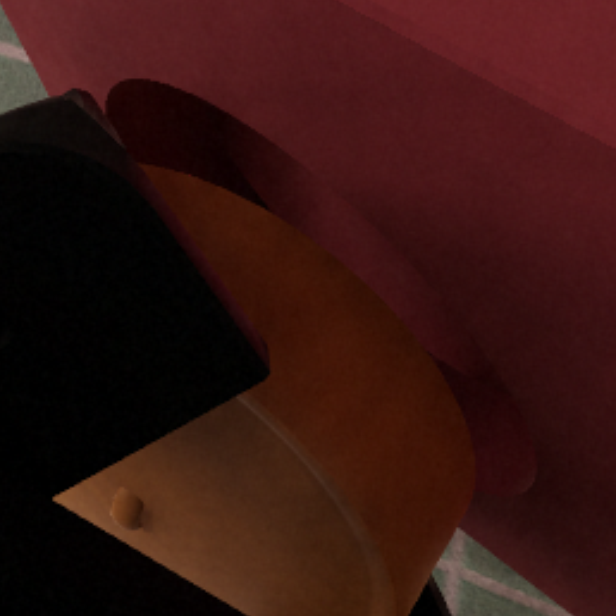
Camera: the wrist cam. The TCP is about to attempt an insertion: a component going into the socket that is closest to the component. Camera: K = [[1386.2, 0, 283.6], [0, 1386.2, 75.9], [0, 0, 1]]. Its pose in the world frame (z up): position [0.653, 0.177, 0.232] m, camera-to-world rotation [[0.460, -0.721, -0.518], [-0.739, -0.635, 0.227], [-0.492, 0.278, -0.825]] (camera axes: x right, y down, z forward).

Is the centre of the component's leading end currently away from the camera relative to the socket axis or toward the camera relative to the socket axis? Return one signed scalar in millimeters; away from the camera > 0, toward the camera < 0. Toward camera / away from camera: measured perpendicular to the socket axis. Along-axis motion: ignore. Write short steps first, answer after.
Leading end at [238, 364], socket at [305, 293]
Gap along the axis ≈ 11.1 mm
Pushed straight in, it lands at [300, 298]
Its miss has a component of 6.9 px away from the camera
Scale that way ≈ 2.27 px/mm
Offset = 6.9 / 2.27 = 3.0 mm
Answer: 3.0
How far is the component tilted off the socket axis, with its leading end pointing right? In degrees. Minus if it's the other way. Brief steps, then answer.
Leading end at [238, 364]
20 mm back along its center line: [138, 496]
If it were straight, that would be at [117, 493]
The difference has a component of 17.7 px right
At about 9.12 px/mm, that's 17.7 / 9.12 = 1.9 mm
Its tail end leans asin(1.9 / 20) = 5° that way, so its leading end points left
Answer: -5
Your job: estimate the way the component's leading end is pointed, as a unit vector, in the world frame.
[0.34, 0.13, -0.93]
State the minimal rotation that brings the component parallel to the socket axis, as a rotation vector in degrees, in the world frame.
[-6, -15, -4]
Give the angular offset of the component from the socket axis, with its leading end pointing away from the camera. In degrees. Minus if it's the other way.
16
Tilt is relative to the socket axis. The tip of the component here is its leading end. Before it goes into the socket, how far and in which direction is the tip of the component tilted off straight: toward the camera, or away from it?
16° away from the camera
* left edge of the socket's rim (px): [106, 100]
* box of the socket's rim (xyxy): [105, 78, 534, 494]
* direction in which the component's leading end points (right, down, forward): [0.52, -0.59, 0.62]
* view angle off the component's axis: 62 degrees
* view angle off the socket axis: 74 degrees
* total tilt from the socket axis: 17 degrees
